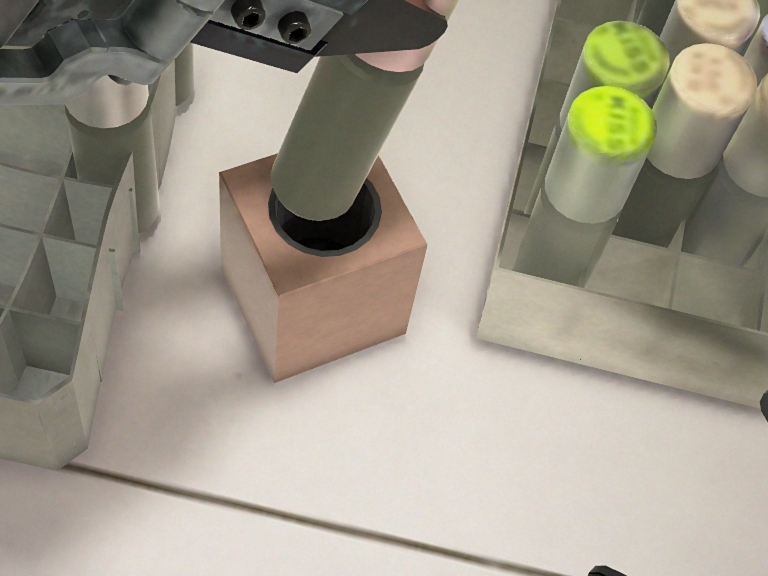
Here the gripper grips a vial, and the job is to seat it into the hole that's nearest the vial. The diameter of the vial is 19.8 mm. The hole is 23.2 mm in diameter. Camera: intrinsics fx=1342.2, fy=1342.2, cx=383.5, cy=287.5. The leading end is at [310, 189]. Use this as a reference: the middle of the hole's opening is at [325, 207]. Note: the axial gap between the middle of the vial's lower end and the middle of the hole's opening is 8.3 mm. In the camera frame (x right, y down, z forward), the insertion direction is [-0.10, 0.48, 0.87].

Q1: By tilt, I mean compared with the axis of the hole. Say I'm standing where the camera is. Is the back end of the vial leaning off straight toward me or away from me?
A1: Away

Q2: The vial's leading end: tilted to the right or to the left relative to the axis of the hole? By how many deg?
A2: 13.6 degrees left
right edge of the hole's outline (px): [375, 212]
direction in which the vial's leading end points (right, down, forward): [-0.33, 0.55, 0.77]
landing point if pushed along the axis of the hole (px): [308, 208]
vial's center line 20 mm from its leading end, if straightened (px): [314, 138]
